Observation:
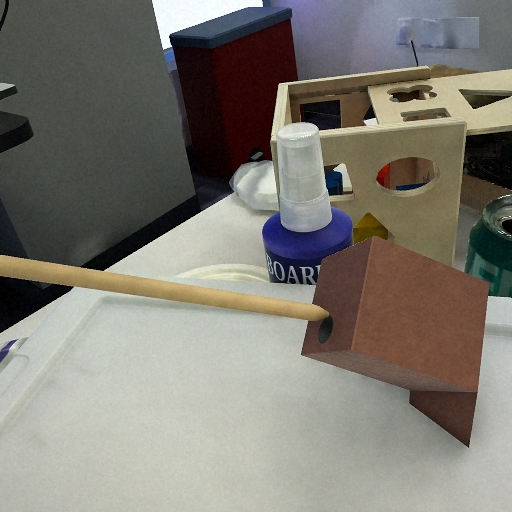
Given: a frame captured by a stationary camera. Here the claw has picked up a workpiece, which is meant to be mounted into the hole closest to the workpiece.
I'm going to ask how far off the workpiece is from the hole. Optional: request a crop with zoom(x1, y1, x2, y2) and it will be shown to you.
zoom(250, 270, 350, 370)
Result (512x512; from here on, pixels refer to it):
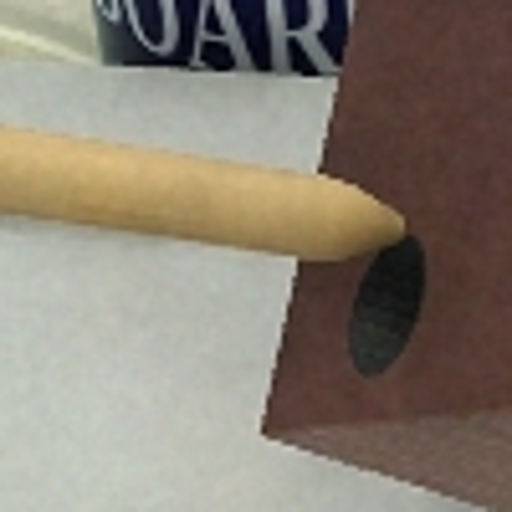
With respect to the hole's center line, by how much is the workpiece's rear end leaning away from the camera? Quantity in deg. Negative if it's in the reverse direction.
-1
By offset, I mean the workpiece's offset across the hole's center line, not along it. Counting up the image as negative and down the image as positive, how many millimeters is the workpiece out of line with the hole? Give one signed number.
-5.0 mm
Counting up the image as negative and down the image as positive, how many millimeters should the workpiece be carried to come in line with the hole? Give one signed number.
+5.0 mm
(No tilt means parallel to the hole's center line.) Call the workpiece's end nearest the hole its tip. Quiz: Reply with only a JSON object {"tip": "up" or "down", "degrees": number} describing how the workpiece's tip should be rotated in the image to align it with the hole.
{"tip": "down", "degrees": 10}
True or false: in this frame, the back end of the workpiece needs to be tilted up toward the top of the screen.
True
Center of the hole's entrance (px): [387, 304]
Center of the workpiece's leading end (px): [397, 229]
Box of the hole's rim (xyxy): [352, 239, 423, 370]
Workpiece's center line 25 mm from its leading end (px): [47, 175]
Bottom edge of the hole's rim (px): [365, 369]
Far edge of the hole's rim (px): [359, 294]
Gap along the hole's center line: 1.4 mm
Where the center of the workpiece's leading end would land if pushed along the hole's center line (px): [415, 235]
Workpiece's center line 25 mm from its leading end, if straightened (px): [62, 110]
